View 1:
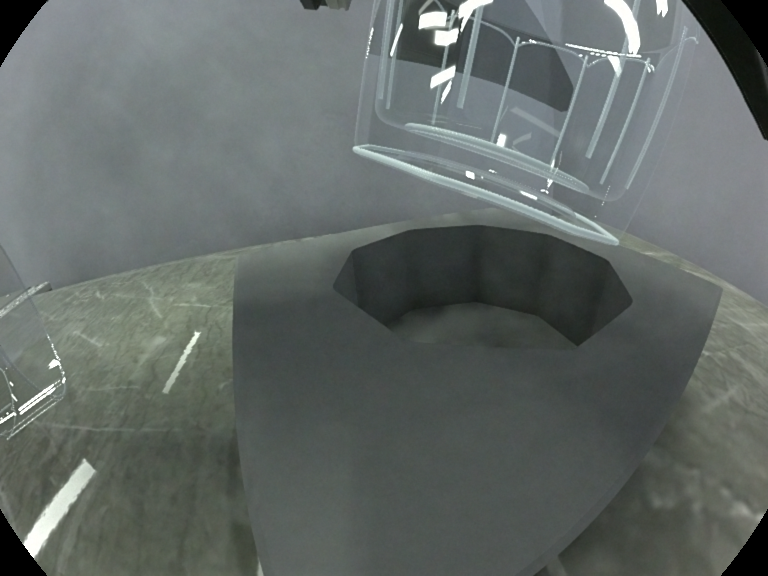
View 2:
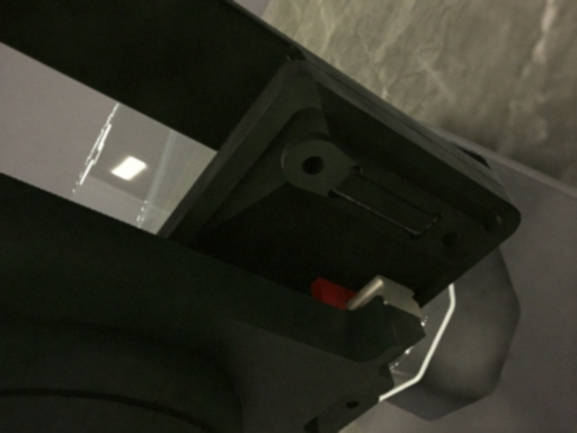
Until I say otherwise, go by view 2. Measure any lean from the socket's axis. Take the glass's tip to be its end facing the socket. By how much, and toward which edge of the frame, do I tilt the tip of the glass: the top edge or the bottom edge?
17° toward the top edge

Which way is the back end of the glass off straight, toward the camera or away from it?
Away from the camera, by 7°.
